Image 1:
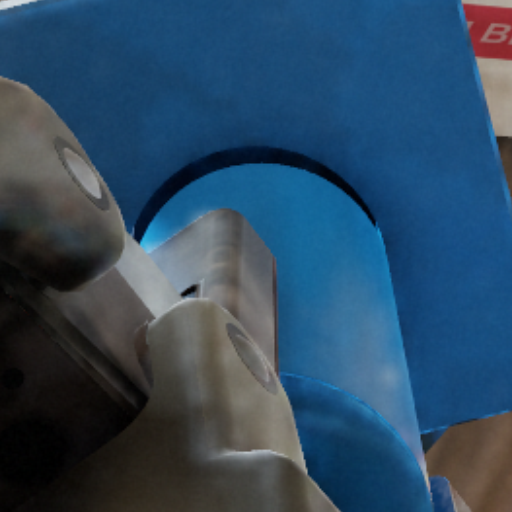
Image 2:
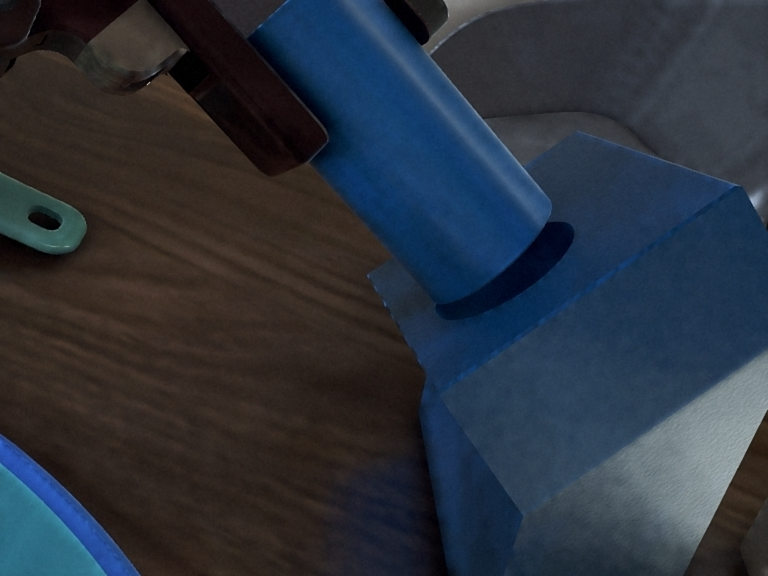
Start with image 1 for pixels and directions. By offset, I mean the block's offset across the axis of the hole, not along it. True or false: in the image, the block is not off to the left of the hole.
True
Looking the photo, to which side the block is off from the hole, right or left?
Right
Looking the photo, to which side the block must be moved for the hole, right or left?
Left
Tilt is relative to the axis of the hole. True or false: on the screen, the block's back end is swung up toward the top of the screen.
False
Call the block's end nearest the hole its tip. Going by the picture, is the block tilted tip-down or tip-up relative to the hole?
tip-up
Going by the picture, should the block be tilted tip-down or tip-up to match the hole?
tip-down
